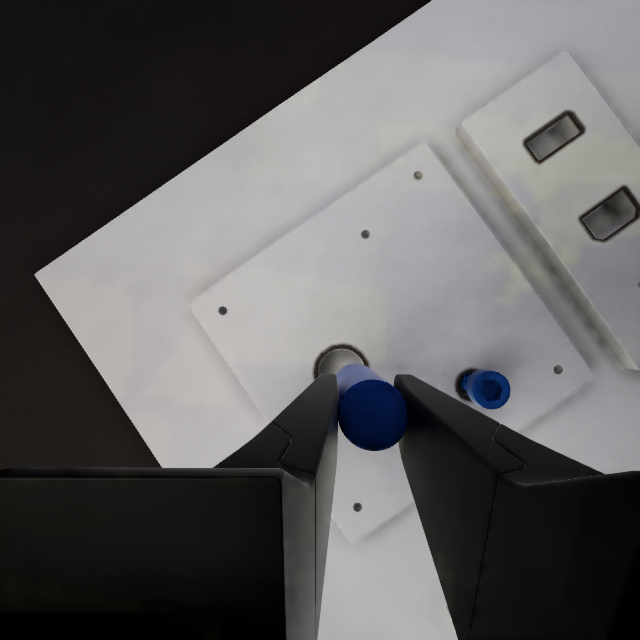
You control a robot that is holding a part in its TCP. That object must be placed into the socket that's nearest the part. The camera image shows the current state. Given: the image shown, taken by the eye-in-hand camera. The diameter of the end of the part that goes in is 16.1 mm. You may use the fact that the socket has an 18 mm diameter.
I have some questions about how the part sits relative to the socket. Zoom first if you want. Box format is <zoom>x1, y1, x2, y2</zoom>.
<zoom>300, 330, 410, 440</zoom>
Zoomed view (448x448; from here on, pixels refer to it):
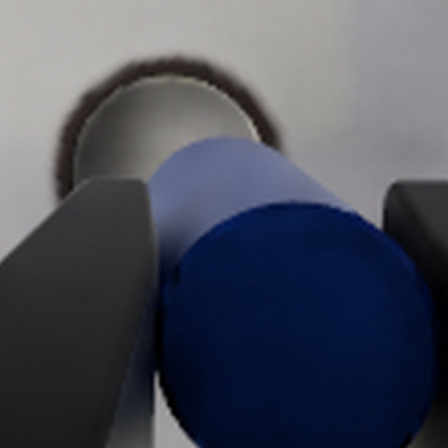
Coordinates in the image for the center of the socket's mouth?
(169, 172)
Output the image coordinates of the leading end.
(228, 231)
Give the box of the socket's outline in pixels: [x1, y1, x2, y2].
[71, 75, 265, 269]
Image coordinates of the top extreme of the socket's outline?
(168, 74)
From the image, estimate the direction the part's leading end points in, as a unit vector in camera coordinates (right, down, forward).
[0.01, 0.04, 1.00]
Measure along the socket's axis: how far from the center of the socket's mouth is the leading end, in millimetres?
Can't tell exactly when looking along the axis: roughly 7 to 23 mm. A side view would help.
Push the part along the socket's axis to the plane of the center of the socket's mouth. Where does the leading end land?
(217, 208)
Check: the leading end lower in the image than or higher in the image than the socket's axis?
Lower
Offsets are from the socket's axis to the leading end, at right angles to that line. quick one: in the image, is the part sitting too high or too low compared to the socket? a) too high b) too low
b
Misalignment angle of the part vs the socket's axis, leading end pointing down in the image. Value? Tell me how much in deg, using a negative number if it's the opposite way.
0
